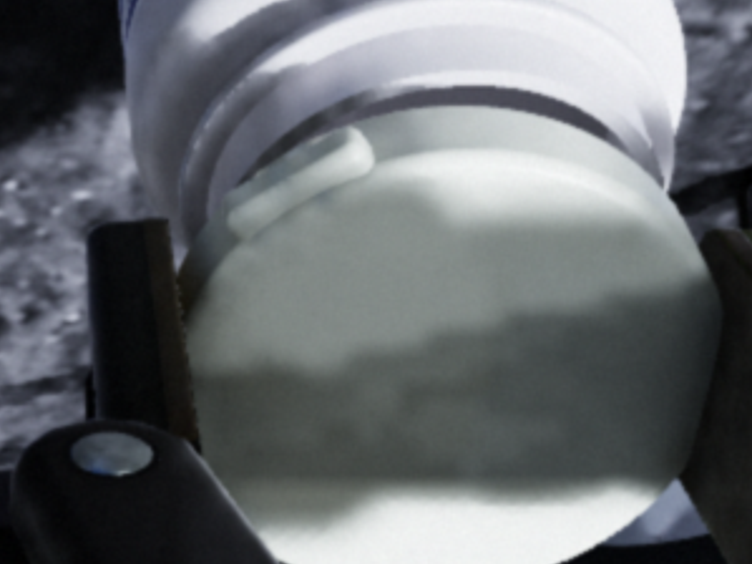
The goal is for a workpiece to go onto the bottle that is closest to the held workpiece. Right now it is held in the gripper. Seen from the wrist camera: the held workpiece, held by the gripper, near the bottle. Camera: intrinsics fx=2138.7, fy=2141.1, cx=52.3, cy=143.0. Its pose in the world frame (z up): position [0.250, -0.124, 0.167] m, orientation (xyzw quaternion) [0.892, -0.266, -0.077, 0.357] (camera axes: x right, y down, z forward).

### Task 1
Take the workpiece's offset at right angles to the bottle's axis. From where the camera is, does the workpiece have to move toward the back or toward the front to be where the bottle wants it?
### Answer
front
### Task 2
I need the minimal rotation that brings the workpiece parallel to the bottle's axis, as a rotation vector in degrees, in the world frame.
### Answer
[10, -3, 0]
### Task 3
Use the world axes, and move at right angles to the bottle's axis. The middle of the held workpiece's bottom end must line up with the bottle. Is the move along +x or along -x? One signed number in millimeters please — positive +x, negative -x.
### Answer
2.9
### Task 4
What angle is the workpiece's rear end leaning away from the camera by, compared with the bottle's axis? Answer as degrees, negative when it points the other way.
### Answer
-10
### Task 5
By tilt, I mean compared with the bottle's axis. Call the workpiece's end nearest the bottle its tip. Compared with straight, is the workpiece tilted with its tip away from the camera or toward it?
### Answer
It's tilted with its tip away from the camera.
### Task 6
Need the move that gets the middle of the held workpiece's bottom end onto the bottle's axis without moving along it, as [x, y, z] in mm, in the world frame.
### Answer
[2.9, 1.6, 0.0]
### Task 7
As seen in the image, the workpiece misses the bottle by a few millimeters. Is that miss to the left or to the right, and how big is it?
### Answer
To the left, 2.4 mm
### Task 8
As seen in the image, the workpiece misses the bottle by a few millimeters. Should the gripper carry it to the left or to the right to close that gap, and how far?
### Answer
To the right, 2.4 mm
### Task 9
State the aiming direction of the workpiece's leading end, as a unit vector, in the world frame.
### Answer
[-0.06, -0.17, -0.98]
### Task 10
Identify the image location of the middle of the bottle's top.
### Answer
(438, 242)
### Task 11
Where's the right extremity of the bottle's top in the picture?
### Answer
(666, 187)
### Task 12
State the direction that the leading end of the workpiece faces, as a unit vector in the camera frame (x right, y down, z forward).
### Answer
[-0.01, -0.54, 0.84]
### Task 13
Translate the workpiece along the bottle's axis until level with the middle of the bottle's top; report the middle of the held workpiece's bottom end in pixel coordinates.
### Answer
(414, 267)
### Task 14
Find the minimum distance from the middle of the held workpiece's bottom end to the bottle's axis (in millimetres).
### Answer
3.3 mm
